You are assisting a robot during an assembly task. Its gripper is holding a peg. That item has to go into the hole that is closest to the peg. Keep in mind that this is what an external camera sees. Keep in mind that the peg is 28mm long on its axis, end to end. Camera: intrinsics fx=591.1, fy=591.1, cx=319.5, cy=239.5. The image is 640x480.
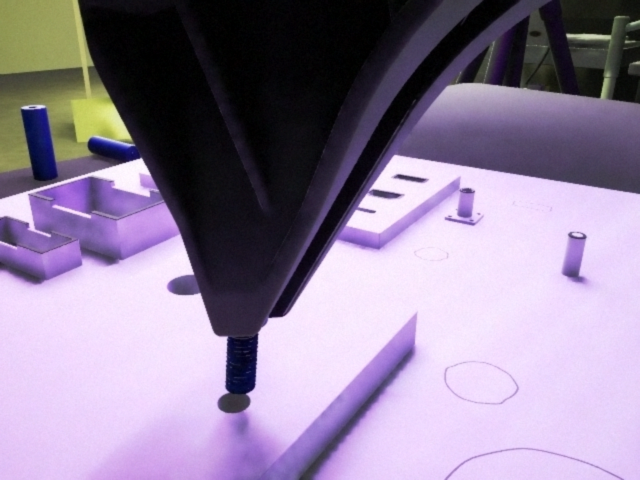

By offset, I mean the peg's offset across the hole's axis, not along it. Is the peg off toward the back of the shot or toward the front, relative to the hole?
Toward the front

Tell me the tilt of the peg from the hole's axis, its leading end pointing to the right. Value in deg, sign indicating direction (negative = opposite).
-5

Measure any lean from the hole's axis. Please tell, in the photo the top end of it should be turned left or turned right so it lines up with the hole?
left

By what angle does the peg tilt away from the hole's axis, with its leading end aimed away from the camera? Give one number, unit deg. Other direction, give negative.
-2

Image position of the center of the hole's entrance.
[233, 402]

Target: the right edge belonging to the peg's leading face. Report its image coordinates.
[255, 386]

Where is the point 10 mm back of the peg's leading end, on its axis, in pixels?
[241, 353]

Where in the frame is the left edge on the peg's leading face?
[225, 387]

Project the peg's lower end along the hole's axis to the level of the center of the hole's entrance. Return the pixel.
[241, 408]

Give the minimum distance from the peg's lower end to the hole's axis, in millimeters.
4
